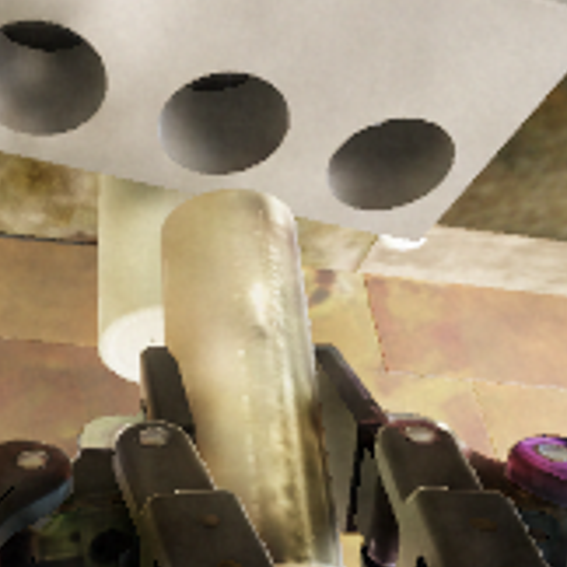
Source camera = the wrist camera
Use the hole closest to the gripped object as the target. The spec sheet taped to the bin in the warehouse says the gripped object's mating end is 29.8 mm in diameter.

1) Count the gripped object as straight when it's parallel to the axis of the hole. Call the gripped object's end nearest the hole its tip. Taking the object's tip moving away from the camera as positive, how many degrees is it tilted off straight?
-4°

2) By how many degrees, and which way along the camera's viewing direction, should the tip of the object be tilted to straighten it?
4° away from the camera

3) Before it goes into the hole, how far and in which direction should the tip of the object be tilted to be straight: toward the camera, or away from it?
4° away from the camera

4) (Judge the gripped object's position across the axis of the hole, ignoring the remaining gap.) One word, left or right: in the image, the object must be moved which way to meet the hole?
right

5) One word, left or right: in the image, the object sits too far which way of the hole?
left

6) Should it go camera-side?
Yes.

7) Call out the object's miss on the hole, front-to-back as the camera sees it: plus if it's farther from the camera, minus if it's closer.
+2.2 mm
